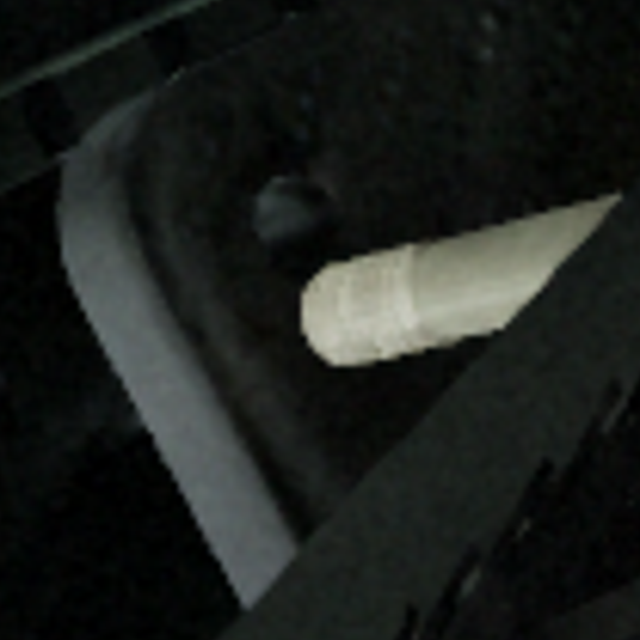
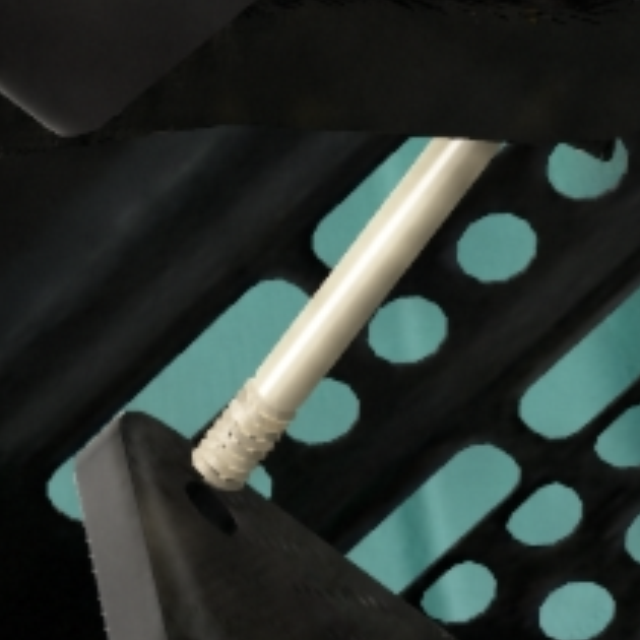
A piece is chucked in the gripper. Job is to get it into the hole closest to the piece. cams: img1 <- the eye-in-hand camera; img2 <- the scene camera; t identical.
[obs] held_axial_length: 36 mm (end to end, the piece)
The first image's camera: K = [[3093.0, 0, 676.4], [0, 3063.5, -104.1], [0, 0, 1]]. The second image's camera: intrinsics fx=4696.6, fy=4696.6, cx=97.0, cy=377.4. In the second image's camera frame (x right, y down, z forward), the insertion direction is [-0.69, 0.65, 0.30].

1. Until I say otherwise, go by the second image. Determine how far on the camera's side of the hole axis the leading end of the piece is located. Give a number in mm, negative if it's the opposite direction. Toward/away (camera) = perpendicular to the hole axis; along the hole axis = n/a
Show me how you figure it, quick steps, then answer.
The second image: leading end at (213, 475), hole at (210, 508)
The first image: leading end at (337, 316), hole at (302, 233)
Let g be the gap along the axis, d the offset away from the second image's camera, and s the offset downward in the second image
s ≈ -1.3 mm
In the second image it looks 1.4 mm out along the axis: 0.95 g + 0.31 d = 1.4
In the first image it looks 3.1 mm across the axis (down is positive): -0.88 d + 0.47 s = 3.1
Solving: g = 2.8 mm, d = -4.2 mm
Answer: 4.2
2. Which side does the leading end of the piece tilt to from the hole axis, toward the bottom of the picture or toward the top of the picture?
down
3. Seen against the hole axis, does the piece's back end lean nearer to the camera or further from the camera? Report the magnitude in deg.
12 deg nearer
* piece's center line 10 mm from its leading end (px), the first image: (506, 275)
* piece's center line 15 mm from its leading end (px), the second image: (357, 286)
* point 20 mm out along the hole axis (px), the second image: (458, 280)
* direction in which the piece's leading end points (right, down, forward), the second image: [-0.52, 0.71, 0.48]
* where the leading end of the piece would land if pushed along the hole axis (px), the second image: (179, 506)
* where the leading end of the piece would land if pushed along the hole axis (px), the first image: (285, 341)
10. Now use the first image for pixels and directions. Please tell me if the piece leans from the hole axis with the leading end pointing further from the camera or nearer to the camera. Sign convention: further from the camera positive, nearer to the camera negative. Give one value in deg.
13
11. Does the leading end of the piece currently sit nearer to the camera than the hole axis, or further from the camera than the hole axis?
nearer
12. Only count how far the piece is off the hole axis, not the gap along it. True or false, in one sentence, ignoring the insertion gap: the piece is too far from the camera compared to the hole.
False, it is not too far from the camera.
